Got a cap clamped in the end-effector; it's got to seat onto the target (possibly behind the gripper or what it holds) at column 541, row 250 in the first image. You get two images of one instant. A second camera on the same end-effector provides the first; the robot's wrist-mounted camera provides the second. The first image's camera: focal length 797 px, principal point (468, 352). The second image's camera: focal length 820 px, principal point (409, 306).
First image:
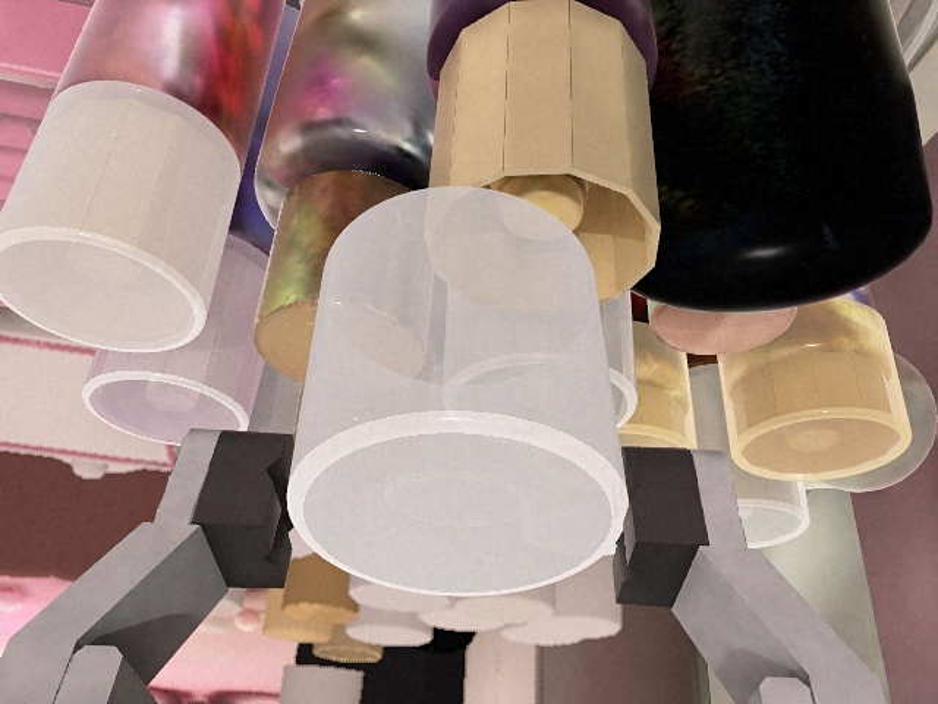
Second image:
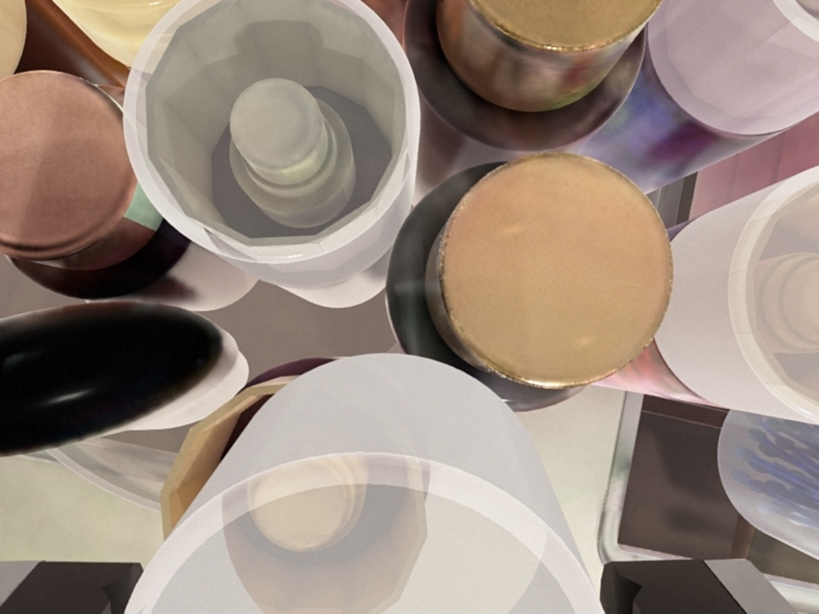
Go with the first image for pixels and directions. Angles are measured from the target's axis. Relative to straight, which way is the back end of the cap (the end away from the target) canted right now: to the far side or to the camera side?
Camera side
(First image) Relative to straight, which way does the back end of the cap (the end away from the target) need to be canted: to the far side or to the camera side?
Far side
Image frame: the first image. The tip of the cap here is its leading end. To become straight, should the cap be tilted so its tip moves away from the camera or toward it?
It should be tilted so its tip moves toward the camera.
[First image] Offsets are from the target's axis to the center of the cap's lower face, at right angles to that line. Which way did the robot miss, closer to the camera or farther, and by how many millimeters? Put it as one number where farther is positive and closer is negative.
+2.0 mm
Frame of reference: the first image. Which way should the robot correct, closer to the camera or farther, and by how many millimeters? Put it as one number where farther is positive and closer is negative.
-2.0 mm
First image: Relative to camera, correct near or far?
Near
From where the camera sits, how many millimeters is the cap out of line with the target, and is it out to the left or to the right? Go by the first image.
14.6 mm, to the left
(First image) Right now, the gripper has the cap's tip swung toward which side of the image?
Left
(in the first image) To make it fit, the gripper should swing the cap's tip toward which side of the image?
Right
